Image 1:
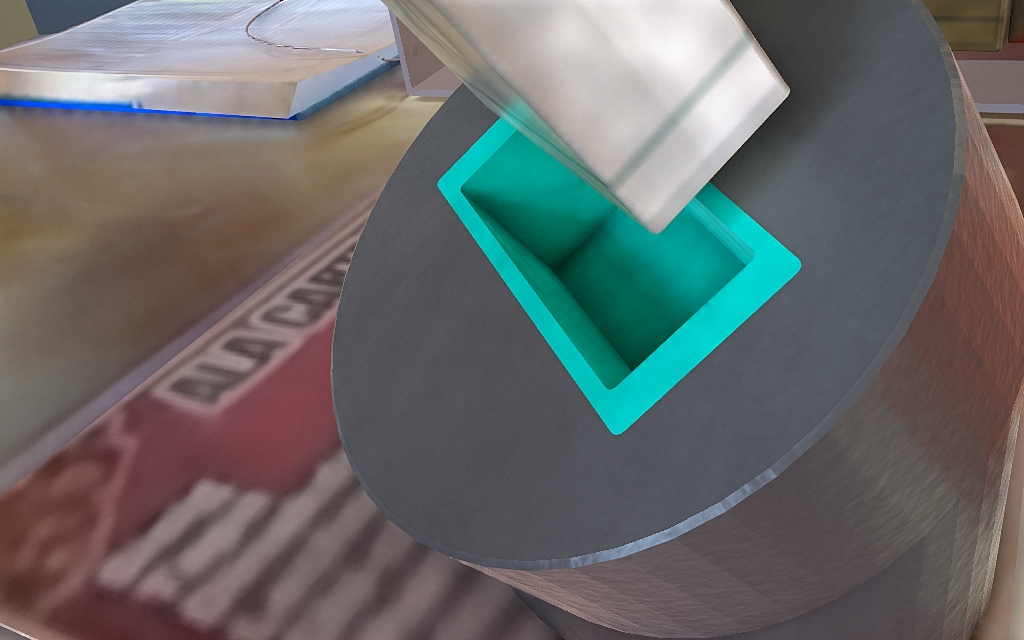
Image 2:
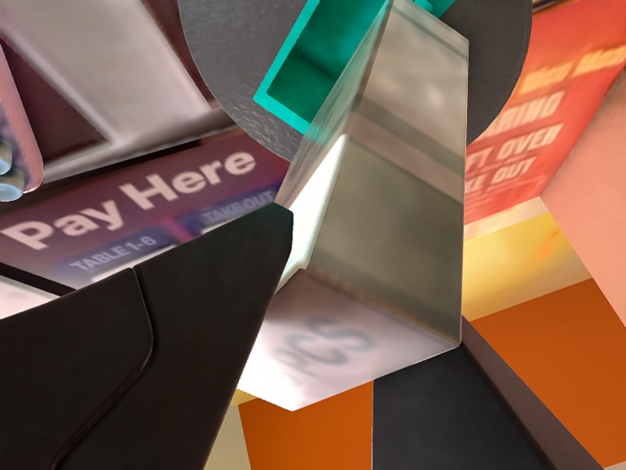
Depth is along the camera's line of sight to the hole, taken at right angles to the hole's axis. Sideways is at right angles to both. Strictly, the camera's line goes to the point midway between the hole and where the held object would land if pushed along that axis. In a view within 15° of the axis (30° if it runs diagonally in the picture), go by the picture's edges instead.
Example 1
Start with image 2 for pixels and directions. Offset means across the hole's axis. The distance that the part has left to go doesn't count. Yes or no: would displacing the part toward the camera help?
Yes
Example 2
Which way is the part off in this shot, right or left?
It's off to the right.
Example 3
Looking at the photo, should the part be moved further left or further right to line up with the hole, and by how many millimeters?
Further left, 15 mm
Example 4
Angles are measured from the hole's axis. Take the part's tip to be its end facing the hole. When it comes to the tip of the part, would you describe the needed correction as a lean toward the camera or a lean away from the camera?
Toward
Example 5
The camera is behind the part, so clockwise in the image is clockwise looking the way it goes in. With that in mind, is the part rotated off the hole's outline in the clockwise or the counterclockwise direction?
It's rotated off in the counterclockwise direction.
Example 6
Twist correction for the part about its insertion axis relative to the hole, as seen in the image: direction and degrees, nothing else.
clockwise 5°
